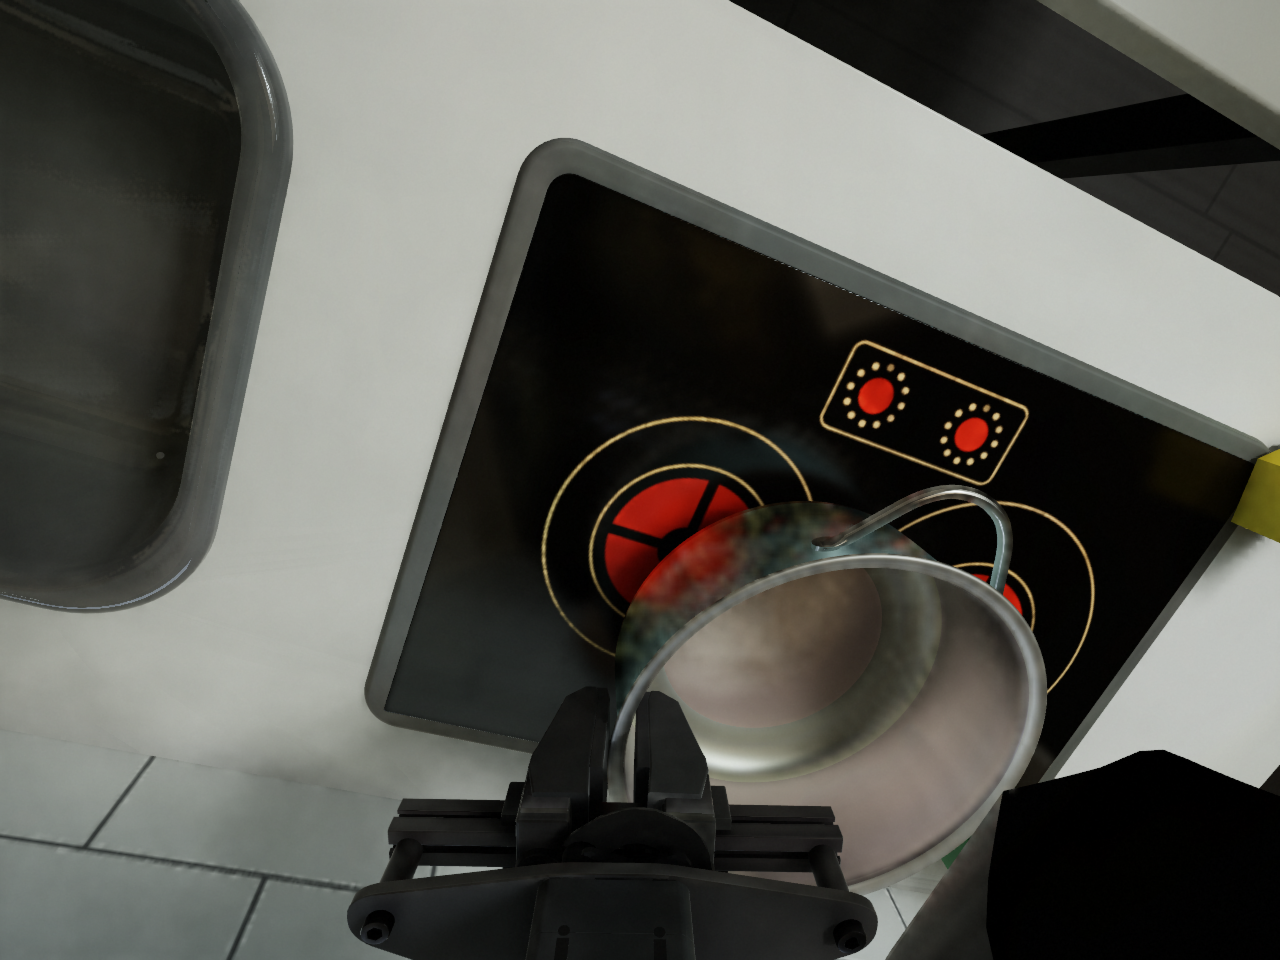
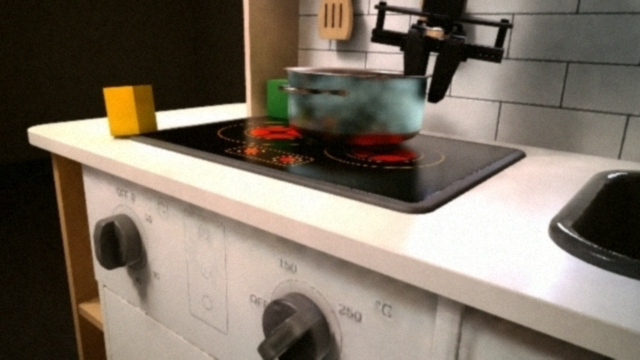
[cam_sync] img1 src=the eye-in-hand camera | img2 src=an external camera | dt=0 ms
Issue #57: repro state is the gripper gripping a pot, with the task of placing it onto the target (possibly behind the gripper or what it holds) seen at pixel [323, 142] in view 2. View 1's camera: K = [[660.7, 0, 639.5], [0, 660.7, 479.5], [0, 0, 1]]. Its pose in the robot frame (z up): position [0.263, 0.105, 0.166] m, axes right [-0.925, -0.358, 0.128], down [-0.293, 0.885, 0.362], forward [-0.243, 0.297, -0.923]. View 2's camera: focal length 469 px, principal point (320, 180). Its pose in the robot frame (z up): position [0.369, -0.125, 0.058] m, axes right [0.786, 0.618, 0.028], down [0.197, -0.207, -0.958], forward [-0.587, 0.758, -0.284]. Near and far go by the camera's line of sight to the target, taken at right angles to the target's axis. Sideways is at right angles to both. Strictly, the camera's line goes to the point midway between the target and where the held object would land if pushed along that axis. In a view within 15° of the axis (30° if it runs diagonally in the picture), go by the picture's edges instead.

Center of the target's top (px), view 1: (834, 587)
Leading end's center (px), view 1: (773, 638)
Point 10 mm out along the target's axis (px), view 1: (846, 602)
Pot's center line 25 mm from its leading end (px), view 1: (797, 686)
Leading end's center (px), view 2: (353, 134)
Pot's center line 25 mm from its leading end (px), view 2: (355, 105)
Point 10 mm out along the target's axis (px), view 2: (323, 130)
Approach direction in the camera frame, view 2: [-0.03, 0.96, 0.28]
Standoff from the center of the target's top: 5.5 mm
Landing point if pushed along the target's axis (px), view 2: (353, 141)
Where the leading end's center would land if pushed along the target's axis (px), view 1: (768, 628)

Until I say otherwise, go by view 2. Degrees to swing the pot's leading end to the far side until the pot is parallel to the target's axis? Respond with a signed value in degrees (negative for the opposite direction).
+0.8

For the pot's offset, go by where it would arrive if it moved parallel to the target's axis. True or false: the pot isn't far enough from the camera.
False

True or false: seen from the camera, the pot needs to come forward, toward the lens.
True

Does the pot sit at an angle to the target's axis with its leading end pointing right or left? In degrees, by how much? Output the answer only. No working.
0.6° left

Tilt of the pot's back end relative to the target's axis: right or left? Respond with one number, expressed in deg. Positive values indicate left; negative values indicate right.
-0.6
